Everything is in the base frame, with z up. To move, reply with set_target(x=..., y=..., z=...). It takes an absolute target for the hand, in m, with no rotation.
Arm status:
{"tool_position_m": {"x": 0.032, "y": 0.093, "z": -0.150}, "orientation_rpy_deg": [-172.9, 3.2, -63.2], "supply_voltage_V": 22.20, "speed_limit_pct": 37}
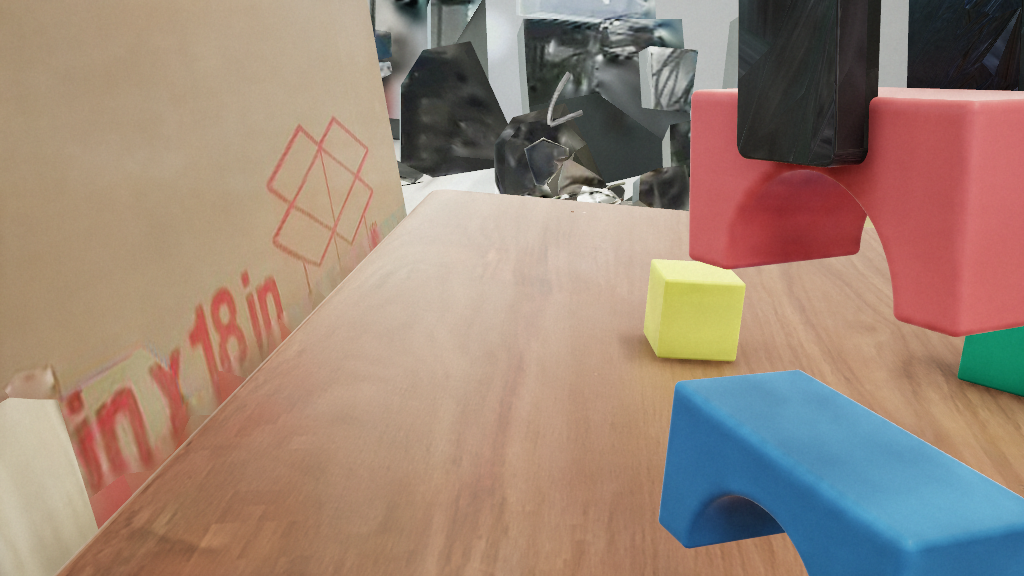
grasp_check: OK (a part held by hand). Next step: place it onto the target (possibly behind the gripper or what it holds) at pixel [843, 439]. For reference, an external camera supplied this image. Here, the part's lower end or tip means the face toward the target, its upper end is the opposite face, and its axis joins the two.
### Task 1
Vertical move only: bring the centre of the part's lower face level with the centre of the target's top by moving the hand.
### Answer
set_target(x=0.032, y=0.093, z=-0.176)
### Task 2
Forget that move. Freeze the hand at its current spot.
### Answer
set_target(x=0.032, y=0.093, z=-0.150)
